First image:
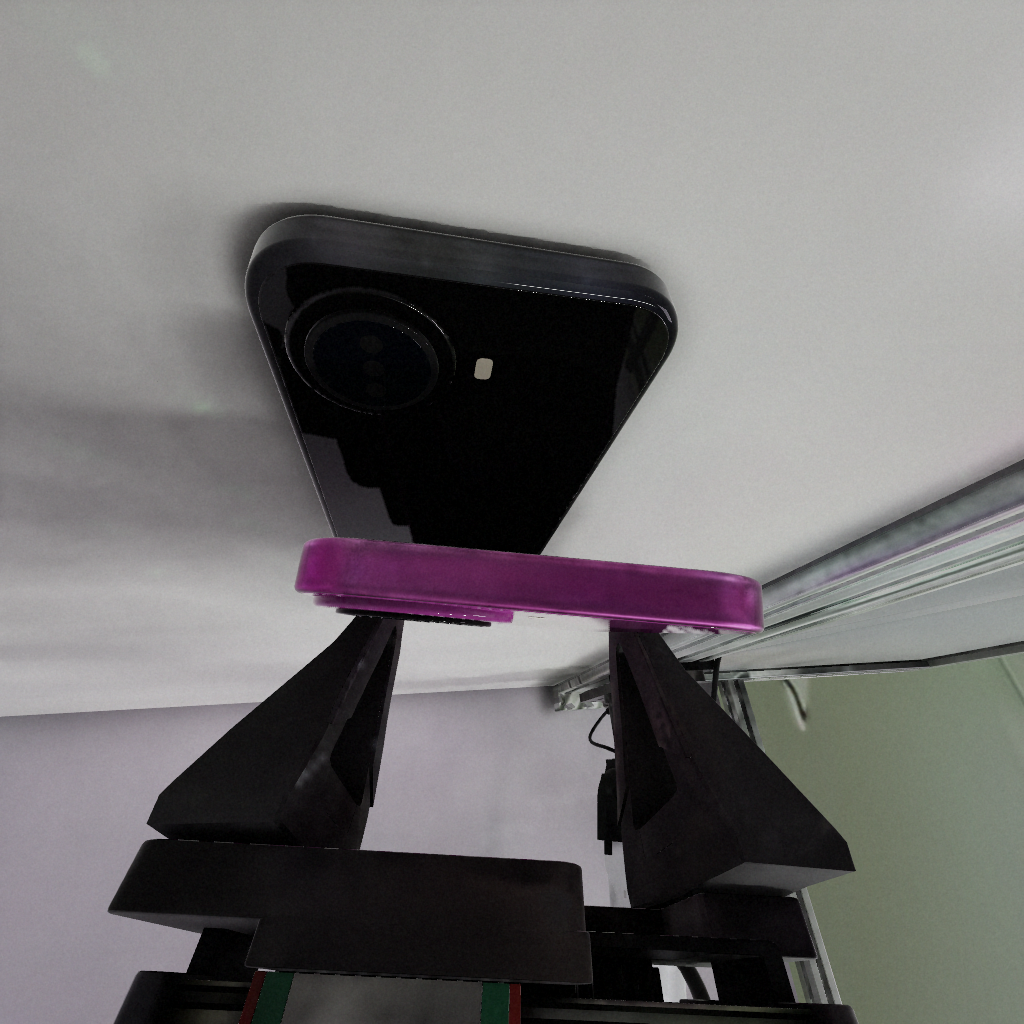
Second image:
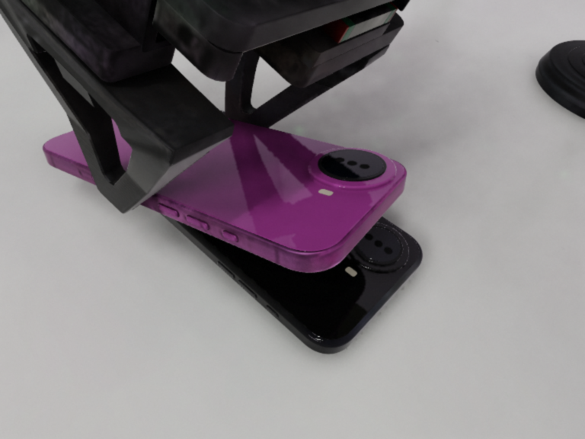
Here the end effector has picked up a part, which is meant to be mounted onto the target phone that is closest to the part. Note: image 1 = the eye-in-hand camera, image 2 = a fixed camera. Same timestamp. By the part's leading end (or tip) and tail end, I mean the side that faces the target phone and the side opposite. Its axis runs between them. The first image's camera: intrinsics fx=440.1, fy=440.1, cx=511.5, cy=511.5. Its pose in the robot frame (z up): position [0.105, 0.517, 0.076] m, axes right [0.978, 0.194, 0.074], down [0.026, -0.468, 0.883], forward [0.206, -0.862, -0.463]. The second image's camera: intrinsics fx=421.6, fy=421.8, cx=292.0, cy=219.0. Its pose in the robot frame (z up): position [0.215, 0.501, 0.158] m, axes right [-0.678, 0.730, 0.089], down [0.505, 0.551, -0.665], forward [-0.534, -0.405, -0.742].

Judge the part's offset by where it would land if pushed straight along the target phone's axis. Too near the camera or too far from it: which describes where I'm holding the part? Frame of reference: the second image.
Too near the camera.
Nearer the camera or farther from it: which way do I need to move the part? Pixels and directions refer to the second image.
Farther from it.
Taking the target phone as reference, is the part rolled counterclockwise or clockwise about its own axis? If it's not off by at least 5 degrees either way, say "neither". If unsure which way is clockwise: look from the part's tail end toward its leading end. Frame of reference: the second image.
Counterclockwise
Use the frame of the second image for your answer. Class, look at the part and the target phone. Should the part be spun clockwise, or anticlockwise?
clockwise
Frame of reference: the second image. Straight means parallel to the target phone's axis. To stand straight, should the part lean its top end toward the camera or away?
toward
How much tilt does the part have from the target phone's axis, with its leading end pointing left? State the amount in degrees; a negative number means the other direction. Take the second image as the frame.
-5
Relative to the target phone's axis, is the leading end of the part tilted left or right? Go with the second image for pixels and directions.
Right
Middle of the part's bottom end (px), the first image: (513, 594)
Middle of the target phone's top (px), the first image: (451, 511)
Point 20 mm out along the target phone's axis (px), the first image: (452, 576)
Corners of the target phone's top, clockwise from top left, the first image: (214, 234), (709, 303), (519, 589), (351, 591)
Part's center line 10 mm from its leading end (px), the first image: (510, 629)
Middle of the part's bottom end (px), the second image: (214, 170)
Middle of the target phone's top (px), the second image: (260, 199)
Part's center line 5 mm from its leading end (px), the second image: (212, 159)
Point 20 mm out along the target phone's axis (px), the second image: (262, 167)
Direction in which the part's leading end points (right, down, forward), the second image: [0.01, 0.83, 0.56]
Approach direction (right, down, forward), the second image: [-0.09, 0.66, 0.74]
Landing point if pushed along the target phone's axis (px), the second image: (216, 207)
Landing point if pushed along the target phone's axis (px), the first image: (507, 527)
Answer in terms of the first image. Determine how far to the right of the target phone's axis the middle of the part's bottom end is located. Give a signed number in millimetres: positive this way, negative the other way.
16.6
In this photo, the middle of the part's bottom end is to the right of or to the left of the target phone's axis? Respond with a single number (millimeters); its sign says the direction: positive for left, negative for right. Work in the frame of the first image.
-16.6
